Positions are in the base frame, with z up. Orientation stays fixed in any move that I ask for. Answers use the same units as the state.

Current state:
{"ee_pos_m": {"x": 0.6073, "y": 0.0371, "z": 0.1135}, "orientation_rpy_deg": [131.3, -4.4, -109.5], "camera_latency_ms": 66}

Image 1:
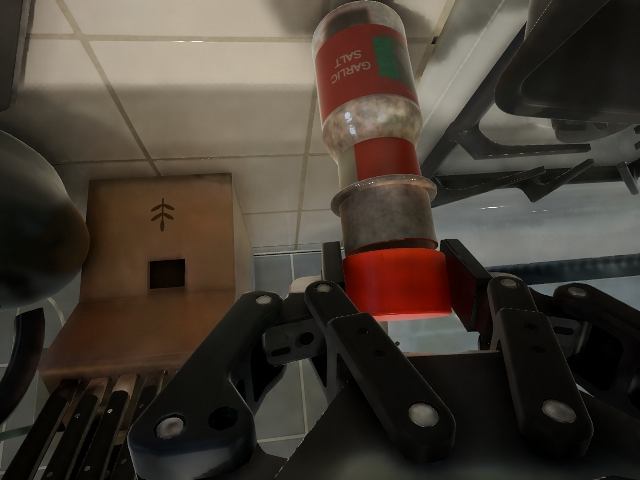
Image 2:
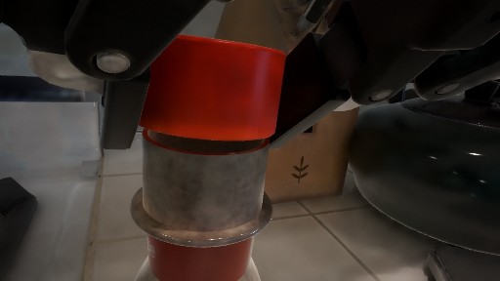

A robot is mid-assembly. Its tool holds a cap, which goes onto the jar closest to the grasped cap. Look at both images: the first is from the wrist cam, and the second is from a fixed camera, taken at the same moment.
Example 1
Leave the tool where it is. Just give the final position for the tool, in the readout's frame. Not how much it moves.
{"x": 0.6073, "y": 0.0371, "z": 0.1135}
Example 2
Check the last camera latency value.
66 ms
